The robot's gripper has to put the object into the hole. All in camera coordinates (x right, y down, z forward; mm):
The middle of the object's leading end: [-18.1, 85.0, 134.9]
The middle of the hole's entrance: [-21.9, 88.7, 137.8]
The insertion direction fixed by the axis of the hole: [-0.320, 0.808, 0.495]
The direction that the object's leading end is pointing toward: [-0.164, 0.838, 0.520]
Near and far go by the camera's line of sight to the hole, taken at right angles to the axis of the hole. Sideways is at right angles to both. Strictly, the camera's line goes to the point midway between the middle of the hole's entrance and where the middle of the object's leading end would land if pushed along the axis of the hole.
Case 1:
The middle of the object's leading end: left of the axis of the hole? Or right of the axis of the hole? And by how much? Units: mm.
2.1 mm right
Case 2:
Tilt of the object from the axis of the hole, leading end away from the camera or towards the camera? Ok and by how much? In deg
4 deg away
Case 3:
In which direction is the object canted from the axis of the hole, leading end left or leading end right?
Right
